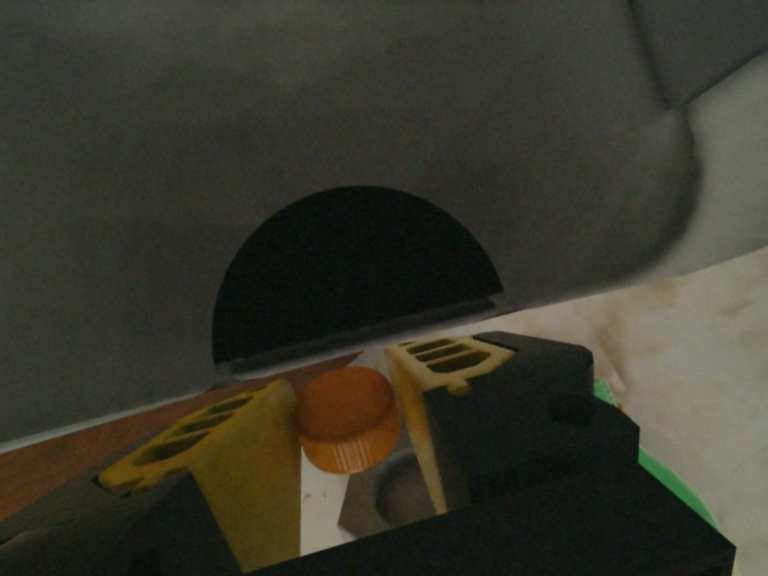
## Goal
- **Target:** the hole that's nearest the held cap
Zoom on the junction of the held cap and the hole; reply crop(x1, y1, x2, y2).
crop(240, 316, 500, 576)
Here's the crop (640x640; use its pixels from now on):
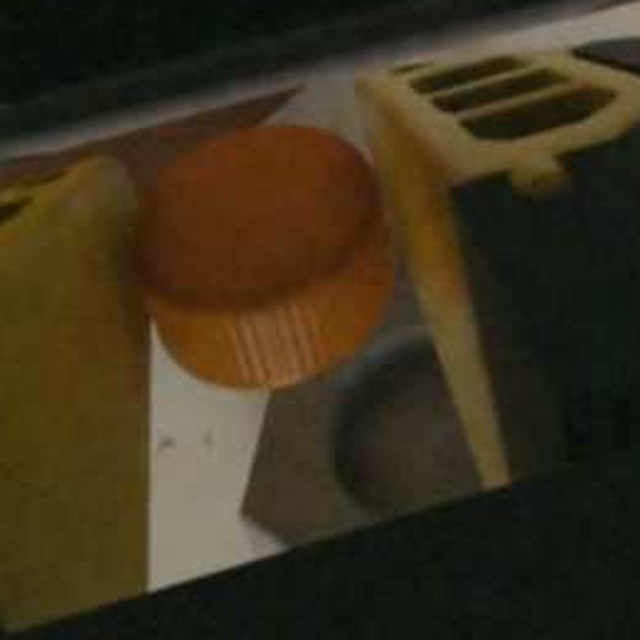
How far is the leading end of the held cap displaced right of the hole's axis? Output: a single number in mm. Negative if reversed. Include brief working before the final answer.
Leading end at (276, 278), hole at (433, 413)
Gap along the axis ≈ 33.4 mm
Pushed straight in, it lands at (332, 454)
Its miss has a component of 108.5 px left
Scale that way ≈ 7.23 px/mm
Offset = 108.5 / 7.23 = 15.0 mm
Final answer: -15.0
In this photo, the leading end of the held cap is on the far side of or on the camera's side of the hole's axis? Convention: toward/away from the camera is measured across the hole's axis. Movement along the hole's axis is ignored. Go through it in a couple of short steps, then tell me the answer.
Leading end at (276, 278), hole at (433, 413)
Gap along the axis ≈ 33.4 mm
Pushed straight in, it lands at (332, 454)
Its miss has a component of 6.2 px towards the camera
Scale that way ≈ 6.54 px/mm
Offset = 6.2 / 6.54 = 0.9 mm
Final answer: Camera's side
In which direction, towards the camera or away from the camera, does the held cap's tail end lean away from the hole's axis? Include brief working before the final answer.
If it were straight, the held cap would be seen about 47° from end-on
It's seen about 44° from end-on
Its tail end leans 47 - 44 = 3° towards the camera, so its leading end points away from the camera
Final answer: Towards
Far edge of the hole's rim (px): (403, 327)
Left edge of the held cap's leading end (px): (155, 316)
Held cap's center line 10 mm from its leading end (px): (257, 219)
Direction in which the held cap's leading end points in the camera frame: [0.18, 0.87, 0.46]
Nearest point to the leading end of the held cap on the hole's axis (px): (390, 235)
